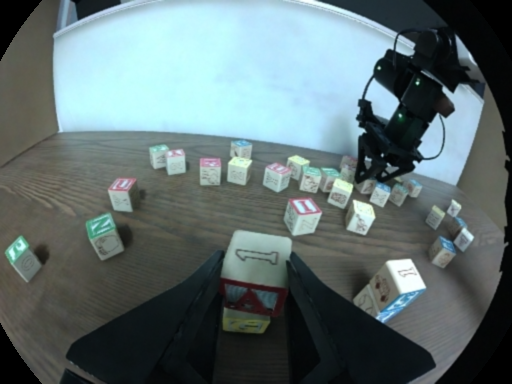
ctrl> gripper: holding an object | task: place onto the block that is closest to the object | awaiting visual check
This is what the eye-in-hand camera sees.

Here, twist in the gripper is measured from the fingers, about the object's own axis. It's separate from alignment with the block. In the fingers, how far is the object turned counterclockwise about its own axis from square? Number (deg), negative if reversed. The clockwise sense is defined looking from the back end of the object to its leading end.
-9
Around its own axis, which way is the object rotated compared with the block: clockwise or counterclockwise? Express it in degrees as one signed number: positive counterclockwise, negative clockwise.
-9
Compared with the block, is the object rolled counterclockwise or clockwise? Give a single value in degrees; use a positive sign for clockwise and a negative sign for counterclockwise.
9
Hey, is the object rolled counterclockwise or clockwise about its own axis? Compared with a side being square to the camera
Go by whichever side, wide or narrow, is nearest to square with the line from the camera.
Clockwise
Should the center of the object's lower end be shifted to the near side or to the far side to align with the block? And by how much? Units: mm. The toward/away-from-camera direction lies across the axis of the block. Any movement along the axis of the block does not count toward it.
4.9 mm to the far side
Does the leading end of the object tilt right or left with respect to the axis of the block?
Right
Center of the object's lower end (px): (254, 289)
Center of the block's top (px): (247, 299)
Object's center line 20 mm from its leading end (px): (256, 268)
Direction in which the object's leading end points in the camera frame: [-0.06, 0.85, 0.52]
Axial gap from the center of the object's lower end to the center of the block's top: 23.7 mm
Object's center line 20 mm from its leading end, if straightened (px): (259, 269)
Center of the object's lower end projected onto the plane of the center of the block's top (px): (249, 306)
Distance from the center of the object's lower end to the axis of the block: 5.5 mm
